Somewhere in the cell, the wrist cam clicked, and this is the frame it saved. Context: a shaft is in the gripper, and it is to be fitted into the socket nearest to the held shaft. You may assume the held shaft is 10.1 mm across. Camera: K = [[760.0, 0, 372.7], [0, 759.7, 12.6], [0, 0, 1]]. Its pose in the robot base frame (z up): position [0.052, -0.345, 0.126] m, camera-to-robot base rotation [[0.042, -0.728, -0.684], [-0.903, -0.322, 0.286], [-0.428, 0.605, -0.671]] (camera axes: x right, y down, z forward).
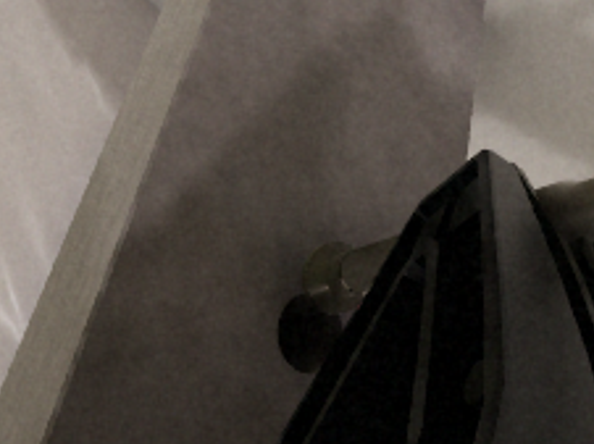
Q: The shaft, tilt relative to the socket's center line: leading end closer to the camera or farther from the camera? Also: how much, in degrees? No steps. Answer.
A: 10° farther

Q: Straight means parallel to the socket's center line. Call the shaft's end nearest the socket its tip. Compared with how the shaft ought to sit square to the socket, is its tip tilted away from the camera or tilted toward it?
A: Away from the camera

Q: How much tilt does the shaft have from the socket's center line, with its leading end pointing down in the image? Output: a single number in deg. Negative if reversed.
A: -1

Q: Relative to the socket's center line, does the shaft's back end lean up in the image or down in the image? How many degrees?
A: 1° down

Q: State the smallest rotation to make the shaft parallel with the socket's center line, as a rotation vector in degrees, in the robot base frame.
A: [5, 6, -6]

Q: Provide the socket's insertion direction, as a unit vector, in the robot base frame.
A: [-0.81, 0.59, 0.00]

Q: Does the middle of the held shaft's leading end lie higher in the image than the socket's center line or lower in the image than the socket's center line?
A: higher

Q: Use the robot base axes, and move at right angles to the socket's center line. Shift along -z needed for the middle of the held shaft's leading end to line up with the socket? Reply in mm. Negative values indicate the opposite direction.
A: -6.1

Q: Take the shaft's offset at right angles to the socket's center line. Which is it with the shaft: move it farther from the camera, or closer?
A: Move it closer to the camera, 2.0 mm.
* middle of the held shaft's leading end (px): (331,278)
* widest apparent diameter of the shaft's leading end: 70 px
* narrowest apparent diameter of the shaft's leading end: 61 px
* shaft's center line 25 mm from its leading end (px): (406,258)
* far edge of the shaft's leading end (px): (361,271)
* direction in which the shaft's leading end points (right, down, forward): [-0.42, 0.39, 0.82]
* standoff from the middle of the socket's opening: 5.5 mm
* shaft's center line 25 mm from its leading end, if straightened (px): (434,249)
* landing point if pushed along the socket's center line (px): (313,283)
